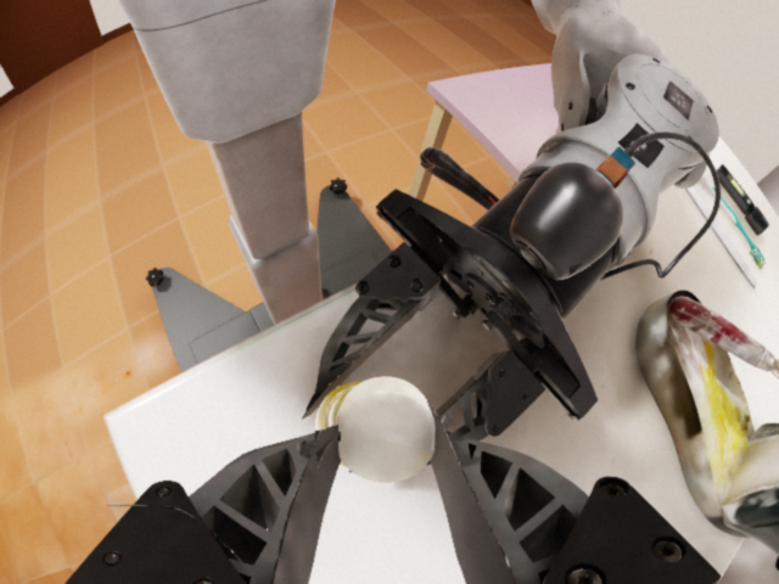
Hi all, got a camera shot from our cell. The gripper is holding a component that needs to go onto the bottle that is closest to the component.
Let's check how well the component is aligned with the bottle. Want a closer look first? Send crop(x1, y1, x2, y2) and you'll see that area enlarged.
crop(310, 310, 490, 490)
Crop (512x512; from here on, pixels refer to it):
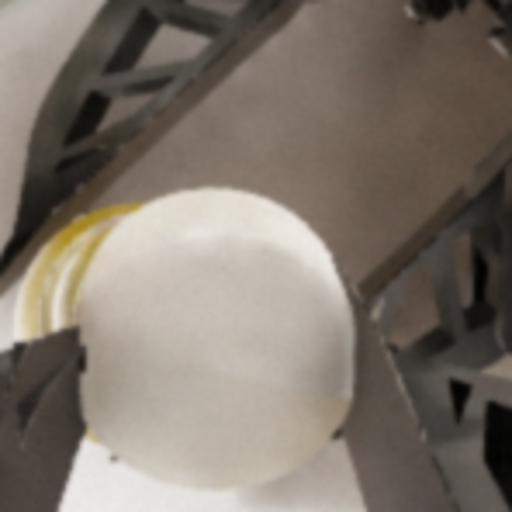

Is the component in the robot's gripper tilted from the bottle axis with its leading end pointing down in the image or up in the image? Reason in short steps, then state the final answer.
Leading end at (211, 314)
10 mm back along its center line: (213, 346)
If it were straight, that would be at (222, 309)
The difference has a component of 36.8 px down in the image
At about 8.96 px/mm, that's 36.8 / 8.96 = 4.1 mm
Its tail end leans asin(4.1 / 10) = 24° that way, so its leading end points up in the image
=> up

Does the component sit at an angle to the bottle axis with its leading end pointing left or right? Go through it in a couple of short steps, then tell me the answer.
Leading end at (211, 314)
10 mm back along its center line: (213, 346)
If it were straight, that would be at (222, 309)
The difference has a component of 8.4 px left
At about 9.1 px/mm, that's 8.4 / 9.1 = 0.9 mm
Its tail end leans asin(0.9 / 10) = 5° that way, so its leading end points right
=> right

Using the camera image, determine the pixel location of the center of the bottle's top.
(163, 319)

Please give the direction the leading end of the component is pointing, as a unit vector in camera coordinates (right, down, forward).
[-0.03, -0.01, 1.00]

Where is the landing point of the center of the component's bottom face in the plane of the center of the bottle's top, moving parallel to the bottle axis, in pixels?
(200, 319)

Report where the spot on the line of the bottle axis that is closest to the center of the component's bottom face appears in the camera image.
(171, 314)
